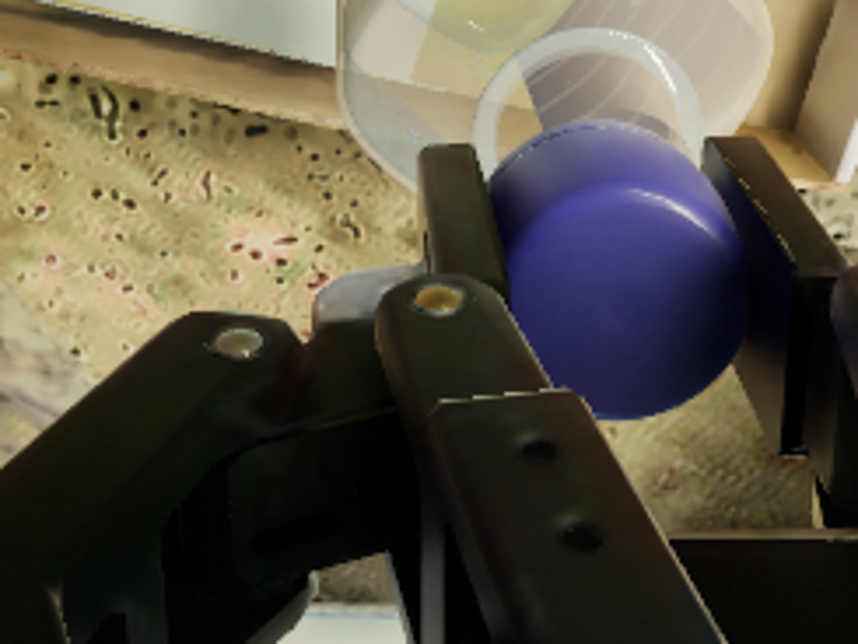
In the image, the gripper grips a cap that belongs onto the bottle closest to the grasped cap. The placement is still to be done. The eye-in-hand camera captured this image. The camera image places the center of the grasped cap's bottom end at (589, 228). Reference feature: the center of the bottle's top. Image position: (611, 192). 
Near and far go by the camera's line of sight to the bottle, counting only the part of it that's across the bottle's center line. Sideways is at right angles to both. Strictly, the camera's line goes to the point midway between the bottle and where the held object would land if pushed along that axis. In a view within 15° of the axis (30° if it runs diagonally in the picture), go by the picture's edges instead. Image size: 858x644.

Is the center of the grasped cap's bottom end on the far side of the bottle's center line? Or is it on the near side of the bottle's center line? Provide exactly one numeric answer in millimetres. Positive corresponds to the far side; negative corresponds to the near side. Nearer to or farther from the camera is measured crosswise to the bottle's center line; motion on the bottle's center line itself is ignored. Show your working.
Leading end at (589, 228), bottle at (611, 192)
Gap along the axis ≈ 11.2 mm
Pushed straight on, it lands at (574, 190)
Its miss has a component of 15.8 px to the near side
Scale that way ≈ 6.93 px/mm
Offset = 15.8 / 6.93 = 2.3 mm
Answer: -2.3

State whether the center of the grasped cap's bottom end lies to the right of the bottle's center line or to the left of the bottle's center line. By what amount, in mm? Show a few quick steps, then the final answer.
Leading end at (589, 228), bottle at (611, 192)
Gap along the axis ≈ 11.2 mm
Pushed straight on, it lands at (574, 190)
Its miss has a component of 33.2 px left
Scale that way ≈ 7.69 px/mm
Offset = 33.2 / 7.69 = 4.3 mm
Answer: 4.3 mm left
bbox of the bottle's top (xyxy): [525, 111, 698, 269]
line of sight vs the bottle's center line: 27°
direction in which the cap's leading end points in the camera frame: [-0.01, -0.27, 0.96]
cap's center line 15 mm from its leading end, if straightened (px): (613, 287)
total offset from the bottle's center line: 4.9 mm
